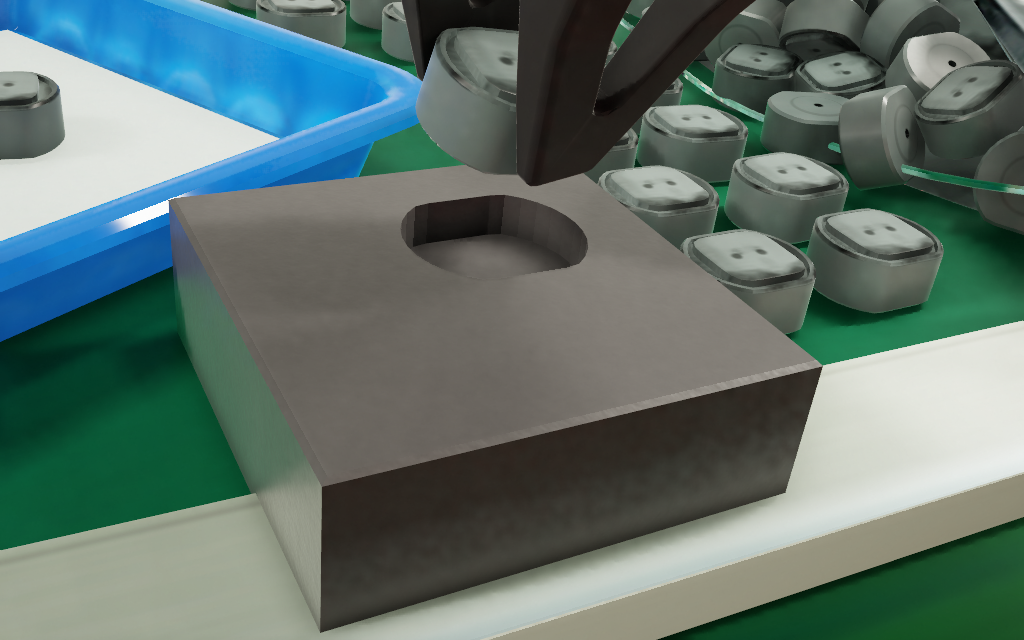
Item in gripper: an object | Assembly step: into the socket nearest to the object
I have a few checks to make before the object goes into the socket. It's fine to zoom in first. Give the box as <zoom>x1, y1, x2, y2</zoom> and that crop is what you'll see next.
<zoom>290, 10, 700, 420</zoom>
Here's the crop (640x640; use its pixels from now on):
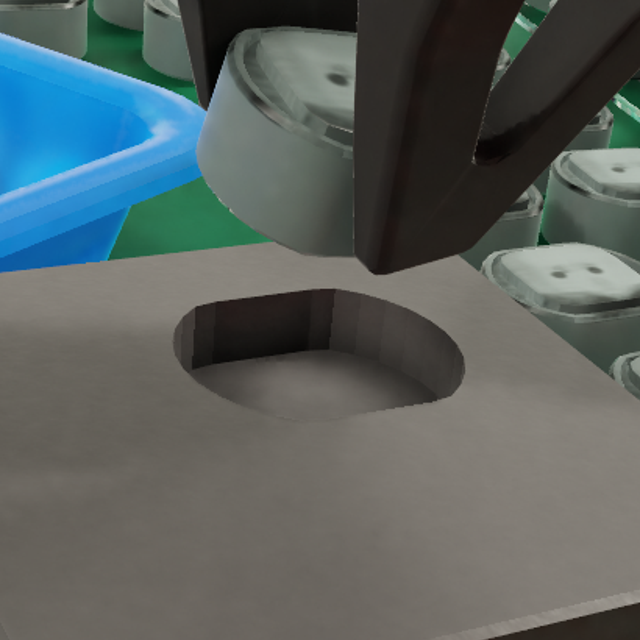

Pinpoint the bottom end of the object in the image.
[320, 195]

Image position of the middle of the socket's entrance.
[319, 349]

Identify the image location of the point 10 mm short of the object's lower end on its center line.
[352, 114]

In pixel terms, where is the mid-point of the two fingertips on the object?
[330, 180]

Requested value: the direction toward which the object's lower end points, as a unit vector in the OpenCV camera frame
[-0.33, 0.72, 0.61]

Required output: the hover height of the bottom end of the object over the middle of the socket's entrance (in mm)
18.8

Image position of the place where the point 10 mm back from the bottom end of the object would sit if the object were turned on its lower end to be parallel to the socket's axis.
[329, 103]

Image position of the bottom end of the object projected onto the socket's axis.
[335, 192]

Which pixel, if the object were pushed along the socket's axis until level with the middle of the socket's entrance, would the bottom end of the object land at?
[305, 353]

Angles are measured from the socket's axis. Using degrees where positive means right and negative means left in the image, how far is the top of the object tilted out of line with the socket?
14°

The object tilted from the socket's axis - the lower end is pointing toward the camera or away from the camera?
away

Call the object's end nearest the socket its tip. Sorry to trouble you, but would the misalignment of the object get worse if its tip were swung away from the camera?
Yes

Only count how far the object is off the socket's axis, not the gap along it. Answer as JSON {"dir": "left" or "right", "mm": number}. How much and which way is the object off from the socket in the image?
{"dir": "left", "mm": 1.5}

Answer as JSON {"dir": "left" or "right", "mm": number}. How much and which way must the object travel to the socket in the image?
{"dir": "right", "mm": 1.5}

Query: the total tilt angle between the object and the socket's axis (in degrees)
16
